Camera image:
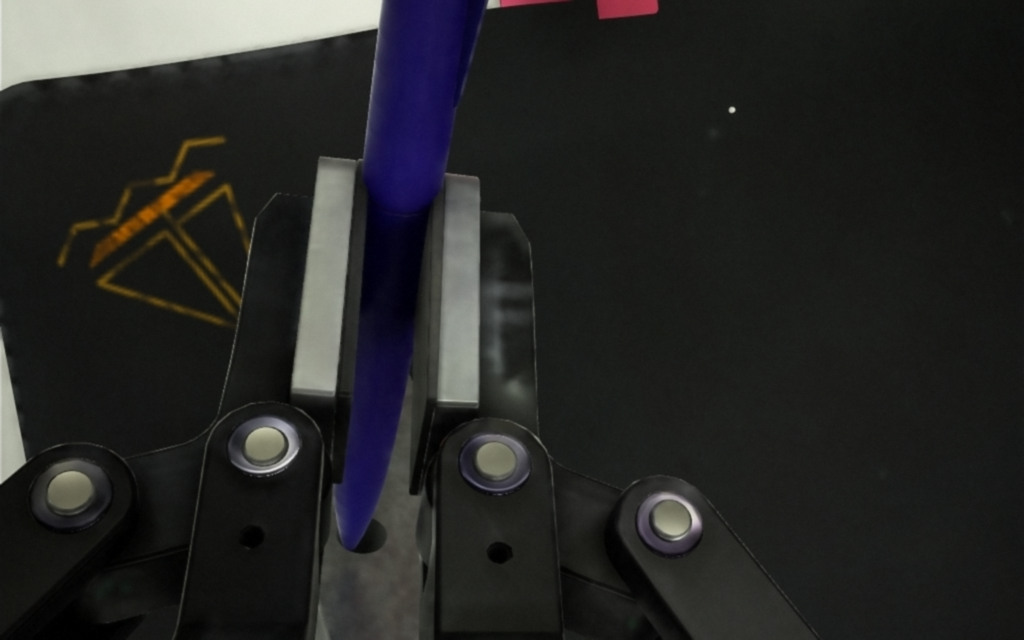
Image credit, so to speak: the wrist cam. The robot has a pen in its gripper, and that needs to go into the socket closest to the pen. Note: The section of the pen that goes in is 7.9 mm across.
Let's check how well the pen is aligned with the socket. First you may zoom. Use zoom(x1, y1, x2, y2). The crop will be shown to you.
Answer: zoom(210, 320, 500, 610)
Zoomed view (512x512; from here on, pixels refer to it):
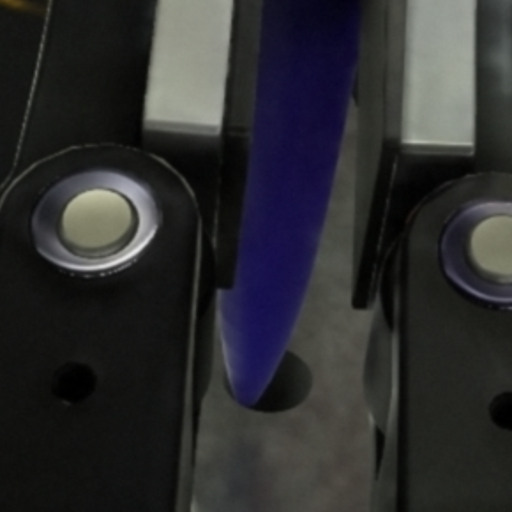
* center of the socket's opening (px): (267, 378)
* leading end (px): (246, 396)
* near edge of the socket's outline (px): (262, 412)
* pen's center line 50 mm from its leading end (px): (290, 97)
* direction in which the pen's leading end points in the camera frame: [-0.18, 0.67, 0.72]
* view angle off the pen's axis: 30°
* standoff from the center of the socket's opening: 3.0 mm
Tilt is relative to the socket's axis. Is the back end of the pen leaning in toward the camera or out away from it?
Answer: toward
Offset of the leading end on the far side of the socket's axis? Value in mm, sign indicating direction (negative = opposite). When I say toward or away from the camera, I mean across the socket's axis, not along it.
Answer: -5.8
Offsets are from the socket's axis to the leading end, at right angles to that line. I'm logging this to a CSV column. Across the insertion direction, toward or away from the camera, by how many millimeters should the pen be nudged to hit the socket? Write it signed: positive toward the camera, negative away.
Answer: -5.8
